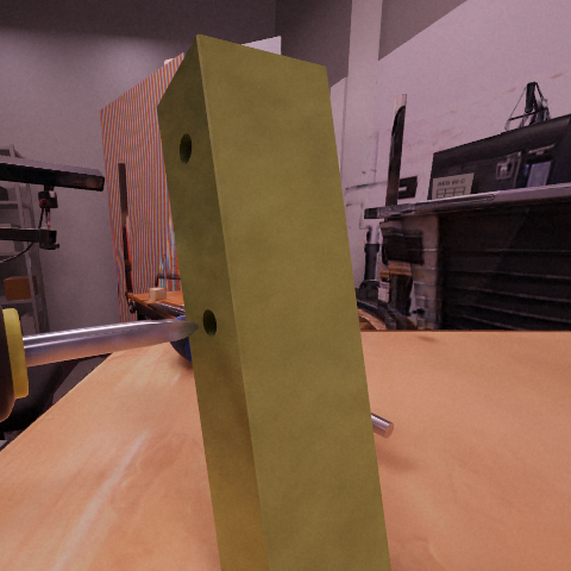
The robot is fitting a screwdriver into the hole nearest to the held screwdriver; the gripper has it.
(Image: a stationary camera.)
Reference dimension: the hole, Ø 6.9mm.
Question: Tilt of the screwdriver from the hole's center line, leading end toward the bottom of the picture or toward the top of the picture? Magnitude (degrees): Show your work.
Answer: Leading end at (197, 326)
30 mm back along its center line: (70, 344)
If it were straight, that would be at (70, 347)
The difference has a component of 2.9 px toward the top of the picture
At about 4.88 px/mm, that's 2.9 / 4.88 = 0.6 mm
Its tail end leans asin(0.6 / 30) = 1° that way, so its leading end points toward the bottom of the picture
Final answer: Down, 1°
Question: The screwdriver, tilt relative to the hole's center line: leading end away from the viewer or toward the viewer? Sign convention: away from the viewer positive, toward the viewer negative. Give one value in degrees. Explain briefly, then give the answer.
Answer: If it were straight, the screwdriver would be seen about 63° from end-on
It's seen about 60° from end-on
Its tail end leans 63 - 60 = 3° toward the viewer, so its leading end points away from the viewer
Final answer: 3
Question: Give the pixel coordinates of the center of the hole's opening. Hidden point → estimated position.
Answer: (209, 323)
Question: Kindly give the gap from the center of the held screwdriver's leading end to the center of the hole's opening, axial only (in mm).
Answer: 3.4 mm
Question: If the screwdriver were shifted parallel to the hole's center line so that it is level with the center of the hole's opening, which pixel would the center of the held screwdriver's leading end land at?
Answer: (209, 324)
